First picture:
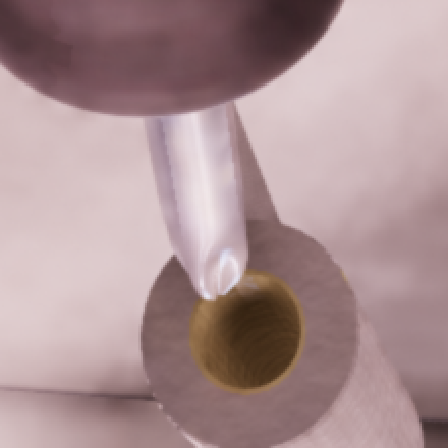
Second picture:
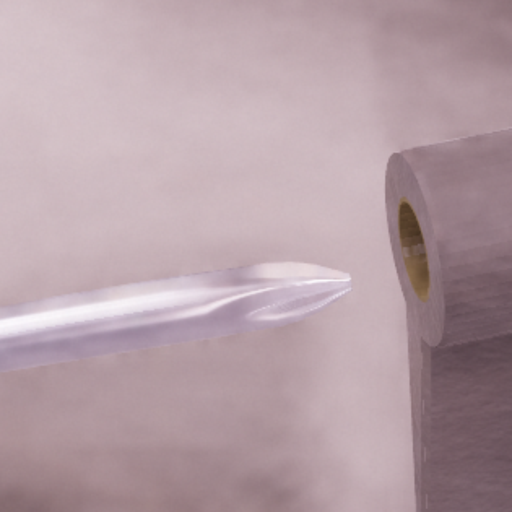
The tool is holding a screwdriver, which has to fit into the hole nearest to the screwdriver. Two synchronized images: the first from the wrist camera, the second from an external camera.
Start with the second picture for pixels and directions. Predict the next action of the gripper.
Swing the screwdriver's rear end 2° down in the image and 13° closer to the camera, pivoting on its leading end. Move the screwdriver 1.7 mm up in the image. Then push it straight in.
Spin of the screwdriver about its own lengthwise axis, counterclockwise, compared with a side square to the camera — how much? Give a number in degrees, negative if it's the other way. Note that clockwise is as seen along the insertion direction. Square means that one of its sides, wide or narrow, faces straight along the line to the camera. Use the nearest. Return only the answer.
-27
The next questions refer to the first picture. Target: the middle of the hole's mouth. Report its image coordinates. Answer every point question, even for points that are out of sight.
(246, 330)
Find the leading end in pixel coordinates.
(215, 290)
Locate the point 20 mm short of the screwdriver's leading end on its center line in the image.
(194, 154)
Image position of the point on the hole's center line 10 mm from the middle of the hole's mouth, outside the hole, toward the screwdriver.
(218, 292)
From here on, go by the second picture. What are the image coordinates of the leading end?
(350, 282)
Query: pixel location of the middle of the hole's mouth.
(413, 249)
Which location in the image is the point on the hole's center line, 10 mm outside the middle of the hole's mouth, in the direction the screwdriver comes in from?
(305, 272)
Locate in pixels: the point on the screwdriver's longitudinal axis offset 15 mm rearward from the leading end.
(186, 308)
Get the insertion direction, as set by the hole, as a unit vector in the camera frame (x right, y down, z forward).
[0.98, -0.20, 0.07]
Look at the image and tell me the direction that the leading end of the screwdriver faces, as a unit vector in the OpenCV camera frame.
[0.97, -0.16, -0.15]
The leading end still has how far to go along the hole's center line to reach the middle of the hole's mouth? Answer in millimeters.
6.1 mm
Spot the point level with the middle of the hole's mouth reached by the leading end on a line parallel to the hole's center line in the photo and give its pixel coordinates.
(416, 268)
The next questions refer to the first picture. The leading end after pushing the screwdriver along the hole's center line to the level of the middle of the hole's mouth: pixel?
(232, 313)
